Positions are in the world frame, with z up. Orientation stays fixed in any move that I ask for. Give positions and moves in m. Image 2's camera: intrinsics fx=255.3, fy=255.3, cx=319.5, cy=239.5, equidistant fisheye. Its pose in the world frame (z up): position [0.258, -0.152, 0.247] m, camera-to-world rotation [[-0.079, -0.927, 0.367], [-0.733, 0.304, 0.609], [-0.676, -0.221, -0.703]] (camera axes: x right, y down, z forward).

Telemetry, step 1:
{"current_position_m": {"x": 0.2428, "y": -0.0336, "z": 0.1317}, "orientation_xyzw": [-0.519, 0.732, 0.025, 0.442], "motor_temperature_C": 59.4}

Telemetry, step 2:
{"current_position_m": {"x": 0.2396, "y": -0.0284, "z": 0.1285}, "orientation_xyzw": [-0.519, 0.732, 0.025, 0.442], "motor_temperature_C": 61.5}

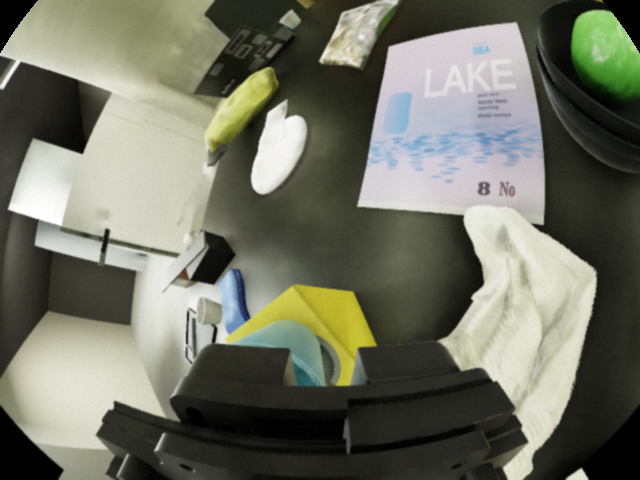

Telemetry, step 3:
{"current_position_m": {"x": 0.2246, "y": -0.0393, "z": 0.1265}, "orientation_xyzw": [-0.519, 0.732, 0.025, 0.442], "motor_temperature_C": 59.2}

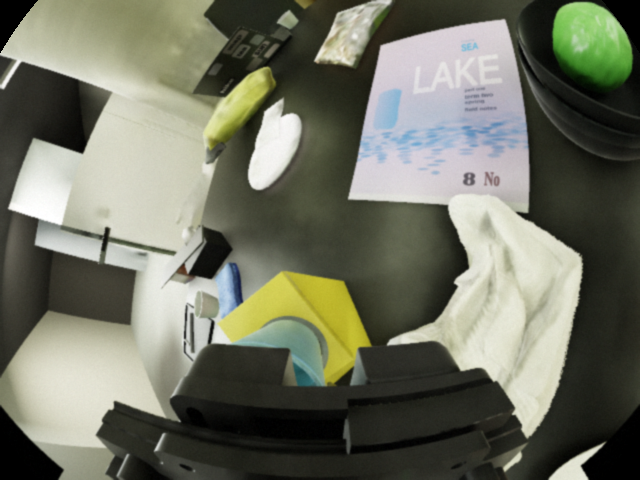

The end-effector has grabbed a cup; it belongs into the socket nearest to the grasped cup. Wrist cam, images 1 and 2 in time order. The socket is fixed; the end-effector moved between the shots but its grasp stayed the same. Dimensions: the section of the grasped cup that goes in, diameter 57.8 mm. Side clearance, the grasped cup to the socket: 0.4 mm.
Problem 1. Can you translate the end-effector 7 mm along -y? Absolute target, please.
{"x": 0.2246, "y": -0.0463, "z": 0.1265}
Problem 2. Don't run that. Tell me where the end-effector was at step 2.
{"x": 0.2396, "y": -0.0284, "z": 0.1285}
